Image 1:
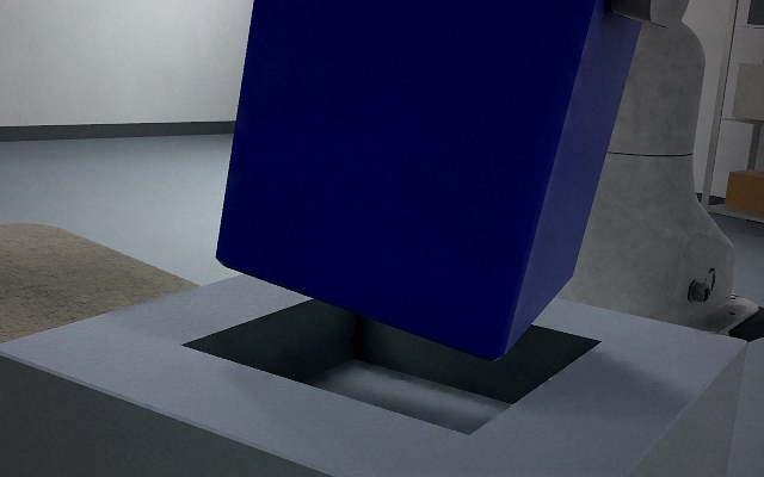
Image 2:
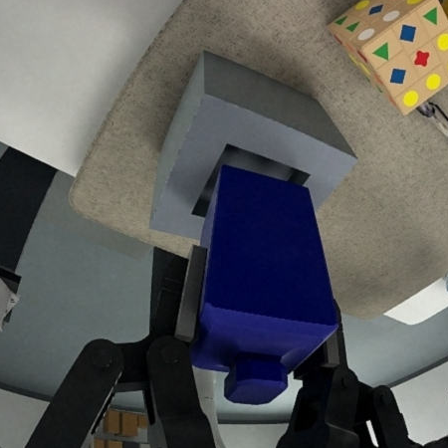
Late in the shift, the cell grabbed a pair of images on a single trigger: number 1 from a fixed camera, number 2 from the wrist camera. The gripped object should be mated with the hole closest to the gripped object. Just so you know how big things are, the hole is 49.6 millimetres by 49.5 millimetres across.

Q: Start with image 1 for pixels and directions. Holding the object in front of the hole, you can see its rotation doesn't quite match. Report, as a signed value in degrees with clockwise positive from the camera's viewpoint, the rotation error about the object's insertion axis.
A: -9 degrees

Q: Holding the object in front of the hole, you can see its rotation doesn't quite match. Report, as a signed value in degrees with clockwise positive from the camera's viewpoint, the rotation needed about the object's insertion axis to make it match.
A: +9 degrees

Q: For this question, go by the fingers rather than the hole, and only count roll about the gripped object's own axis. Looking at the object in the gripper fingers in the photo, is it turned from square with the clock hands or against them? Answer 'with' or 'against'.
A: against

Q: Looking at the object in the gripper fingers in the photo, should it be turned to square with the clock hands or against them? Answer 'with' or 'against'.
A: with

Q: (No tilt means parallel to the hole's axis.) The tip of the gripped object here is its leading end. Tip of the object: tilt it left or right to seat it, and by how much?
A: Right by 7°

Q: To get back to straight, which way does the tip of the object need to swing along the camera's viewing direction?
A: Toward the camera
